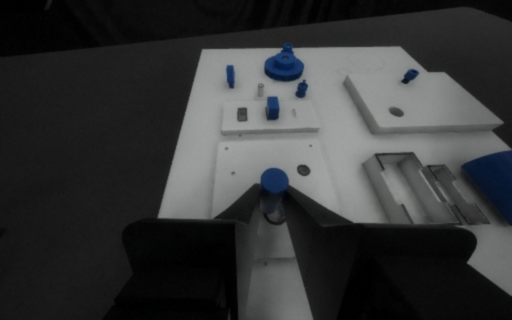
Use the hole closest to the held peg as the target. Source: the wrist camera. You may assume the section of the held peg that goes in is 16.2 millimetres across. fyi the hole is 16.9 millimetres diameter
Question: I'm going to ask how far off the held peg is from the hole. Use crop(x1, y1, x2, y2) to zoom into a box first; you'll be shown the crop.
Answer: crop(230, 160, 330, 260)
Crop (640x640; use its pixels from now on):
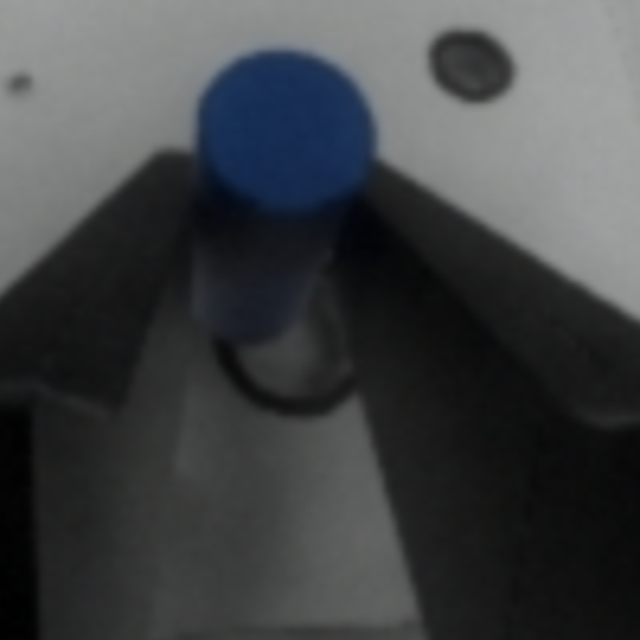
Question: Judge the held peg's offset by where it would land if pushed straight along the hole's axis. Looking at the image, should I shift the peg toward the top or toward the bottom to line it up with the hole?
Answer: Shift it toward the bottom of the image.
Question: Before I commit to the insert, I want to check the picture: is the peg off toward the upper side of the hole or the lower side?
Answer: It's off toward the upper side in the picture.
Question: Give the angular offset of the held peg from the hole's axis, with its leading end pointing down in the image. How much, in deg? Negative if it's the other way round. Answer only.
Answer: 1
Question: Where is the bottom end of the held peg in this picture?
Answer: (246, 283)
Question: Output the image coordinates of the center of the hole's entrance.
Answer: (294, 329)
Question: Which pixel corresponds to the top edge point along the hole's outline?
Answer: (290, 264)
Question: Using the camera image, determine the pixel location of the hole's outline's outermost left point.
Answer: (229, 329)
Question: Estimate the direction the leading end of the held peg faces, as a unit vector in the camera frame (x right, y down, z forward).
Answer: [0.00, 0.53, 0.85]
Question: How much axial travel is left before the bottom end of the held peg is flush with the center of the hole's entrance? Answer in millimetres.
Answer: Can't tell exactly when looking along the axis: probably 0 to 7 mm. A look from the side would help.
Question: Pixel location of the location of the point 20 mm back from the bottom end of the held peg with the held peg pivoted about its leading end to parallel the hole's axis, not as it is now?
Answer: (259, 237)
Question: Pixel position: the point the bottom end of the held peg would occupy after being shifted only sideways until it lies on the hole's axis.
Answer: (297, 323)
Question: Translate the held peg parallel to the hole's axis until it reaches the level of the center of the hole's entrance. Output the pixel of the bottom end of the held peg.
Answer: (244, 290)
